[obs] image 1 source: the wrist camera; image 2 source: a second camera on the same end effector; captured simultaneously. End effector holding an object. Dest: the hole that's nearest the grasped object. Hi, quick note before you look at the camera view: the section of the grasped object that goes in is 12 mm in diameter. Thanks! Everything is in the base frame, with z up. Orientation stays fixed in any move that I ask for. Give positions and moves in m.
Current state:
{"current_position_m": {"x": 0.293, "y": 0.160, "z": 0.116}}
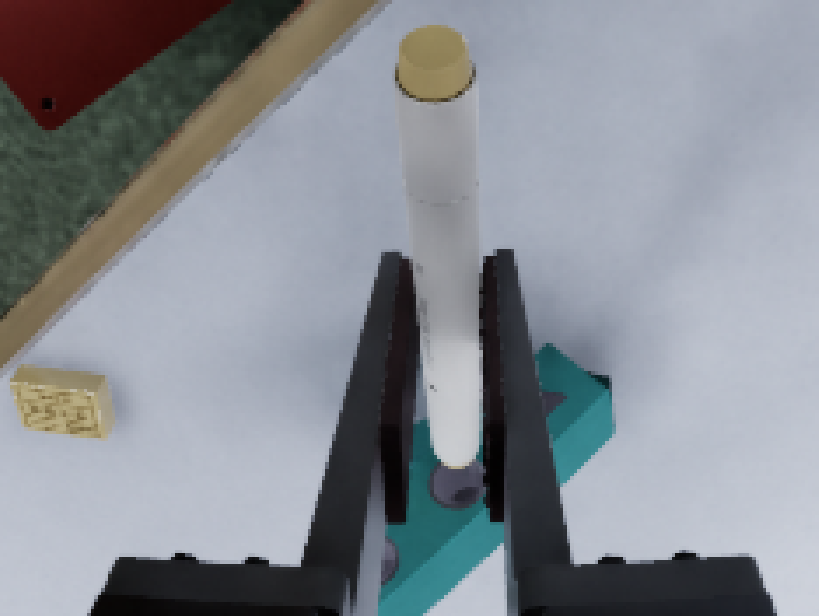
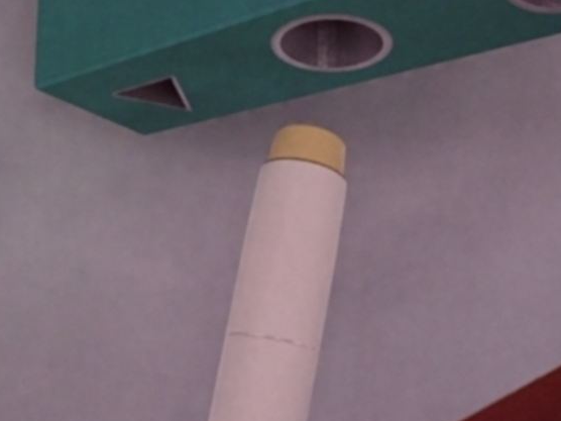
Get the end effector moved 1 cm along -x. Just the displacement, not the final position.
{"x": -0.010, "y": 0.000, "z": 0.000}
